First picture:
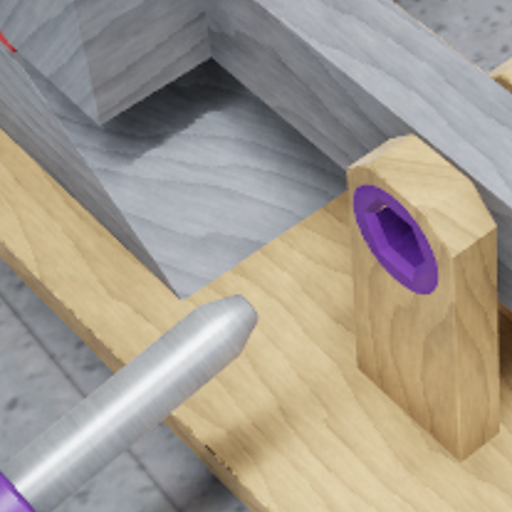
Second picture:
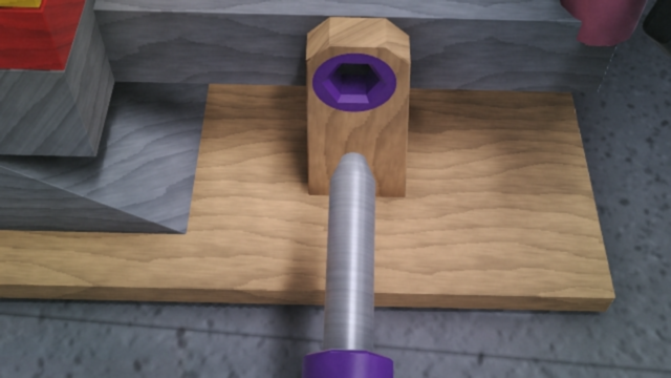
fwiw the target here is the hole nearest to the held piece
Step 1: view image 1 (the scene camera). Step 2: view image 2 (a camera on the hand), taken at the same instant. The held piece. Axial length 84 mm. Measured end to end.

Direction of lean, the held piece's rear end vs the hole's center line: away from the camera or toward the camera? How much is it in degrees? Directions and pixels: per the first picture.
Away, 9°

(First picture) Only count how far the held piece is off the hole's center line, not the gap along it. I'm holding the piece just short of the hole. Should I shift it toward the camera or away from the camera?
I should shift it away from the camera.

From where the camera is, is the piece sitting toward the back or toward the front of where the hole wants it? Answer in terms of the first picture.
front

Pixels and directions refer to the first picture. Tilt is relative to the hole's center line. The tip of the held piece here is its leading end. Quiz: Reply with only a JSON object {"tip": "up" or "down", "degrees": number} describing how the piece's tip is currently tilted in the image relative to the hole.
{"tip": "up", "degrees": 5}

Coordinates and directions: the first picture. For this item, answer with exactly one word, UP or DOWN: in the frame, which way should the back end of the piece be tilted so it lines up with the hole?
UP
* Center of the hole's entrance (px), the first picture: (396, 239)
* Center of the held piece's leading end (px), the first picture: (249, 305)
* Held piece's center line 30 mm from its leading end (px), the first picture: (60, 462)
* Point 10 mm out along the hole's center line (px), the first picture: (339, 279)
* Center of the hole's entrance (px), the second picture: (354, 83)
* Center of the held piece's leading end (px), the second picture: (353, 157)
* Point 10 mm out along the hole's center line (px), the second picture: (354, 120)
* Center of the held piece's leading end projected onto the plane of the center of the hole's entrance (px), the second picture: (354, 59)
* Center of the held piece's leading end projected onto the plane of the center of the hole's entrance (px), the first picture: (394, 205)
